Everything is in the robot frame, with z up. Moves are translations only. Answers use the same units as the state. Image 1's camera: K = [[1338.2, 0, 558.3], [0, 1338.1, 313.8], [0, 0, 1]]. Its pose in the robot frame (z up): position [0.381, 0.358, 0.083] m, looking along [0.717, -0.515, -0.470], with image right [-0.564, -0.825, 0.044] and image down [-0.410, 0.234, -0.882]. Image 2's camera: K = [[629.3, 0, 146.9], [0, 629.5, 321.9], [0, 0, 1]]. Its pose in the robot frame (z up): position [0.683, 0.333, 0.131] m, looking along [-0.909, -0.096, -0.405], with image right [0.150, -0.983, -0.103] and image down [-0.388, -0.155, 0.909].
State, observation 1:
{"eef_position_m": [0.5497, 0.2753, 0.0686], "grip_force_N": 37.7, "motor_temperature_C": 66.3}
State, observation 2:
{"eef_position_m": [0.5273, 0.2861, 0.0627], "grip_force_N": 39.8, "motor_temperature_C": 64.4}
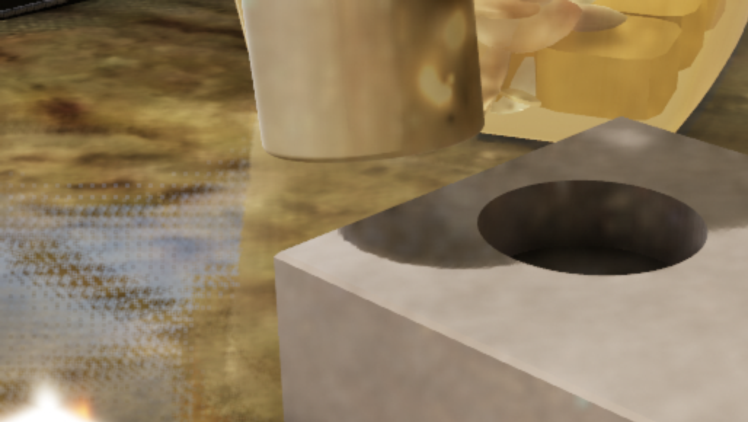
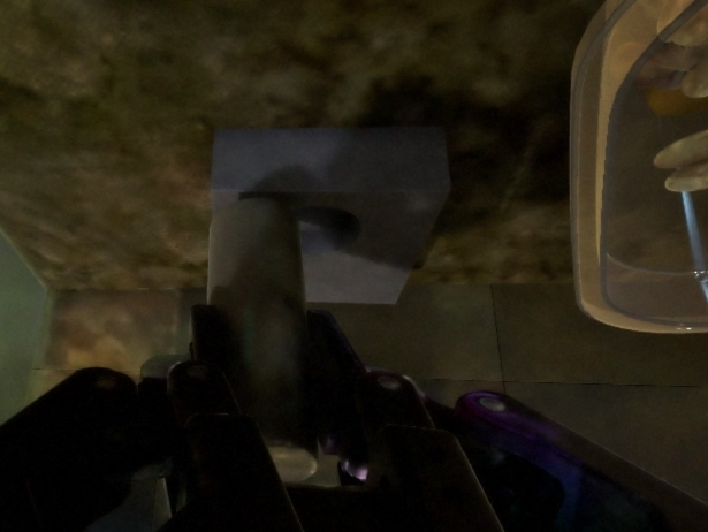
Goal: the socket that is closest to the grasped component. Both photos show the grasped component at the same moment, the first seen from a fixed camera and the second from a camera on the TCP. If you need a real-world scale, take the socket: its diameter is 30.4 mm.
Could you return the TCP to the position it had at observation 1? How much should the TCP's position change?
[0.0224, -0.0108, 0.0059]

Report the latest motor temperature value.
64.4 C

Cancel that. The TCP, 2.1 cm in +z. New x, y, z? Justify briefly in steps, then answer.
Now at [0.5273, 0.2861, 0.0627]
Move by [0.0000, 0.0000, 0.0210]
x: 0.5273 + 0.0000 = 0.5273
y: 0.2861 + 0.0000 = 0.2861
z: 0.0627 + 0.0210 = 0.0837
=> [0.5273, 0.2861, 0.0837]
